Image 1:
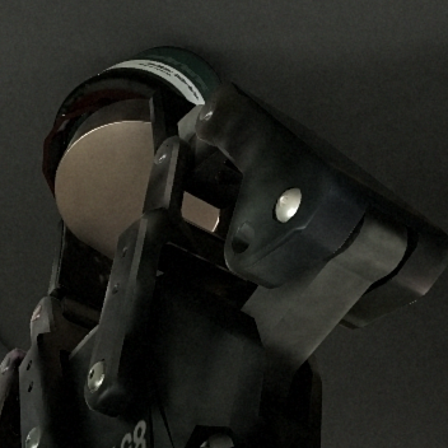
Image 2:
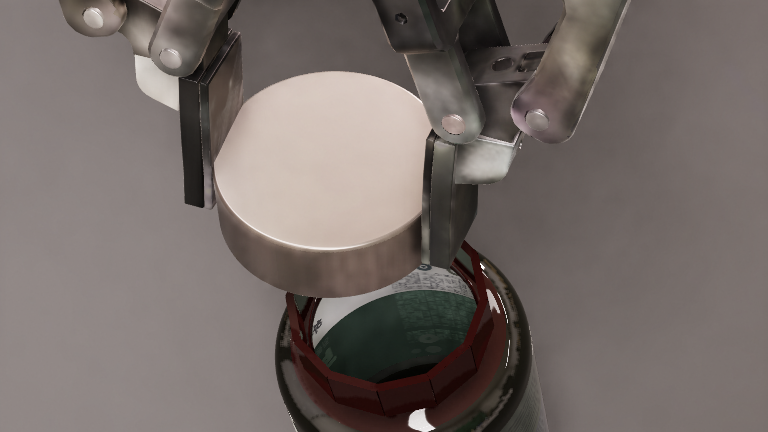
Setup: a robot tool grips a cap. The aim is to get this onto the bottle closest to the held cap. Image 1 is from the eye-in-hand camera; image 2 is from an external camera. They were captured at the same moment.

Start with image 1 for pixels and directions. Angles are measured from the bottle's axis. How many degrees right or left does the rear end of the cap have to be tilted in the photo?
8.8° left.
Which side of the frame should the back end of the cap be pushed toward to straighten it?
Left
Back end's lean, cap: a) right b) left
a
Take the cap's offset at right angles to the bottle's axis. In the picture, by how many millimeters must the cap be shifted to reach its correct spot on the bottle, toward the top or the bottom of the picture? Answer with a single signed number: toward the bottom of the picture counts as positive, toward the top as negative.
+5.0 mm
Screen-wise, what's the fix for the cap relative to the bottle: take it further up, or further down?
Take it further down on the screen.
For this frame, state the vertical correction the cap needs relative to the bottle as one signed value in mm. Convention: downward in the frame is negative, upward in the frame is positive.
-5.0 mm
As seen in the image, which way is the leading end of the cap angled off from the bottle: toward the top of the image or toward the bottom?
top
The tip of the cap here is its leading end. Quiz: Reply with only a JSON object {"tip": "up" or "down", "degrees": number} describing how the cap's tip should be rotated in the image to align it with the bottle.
{"tip": "down", "degrees": 8.7}
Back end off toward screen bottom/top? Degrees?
Toward screen bottom, 8.7°
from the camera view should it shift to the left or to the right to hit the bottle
to the left
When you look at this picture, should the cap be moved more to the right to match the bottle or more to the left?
left
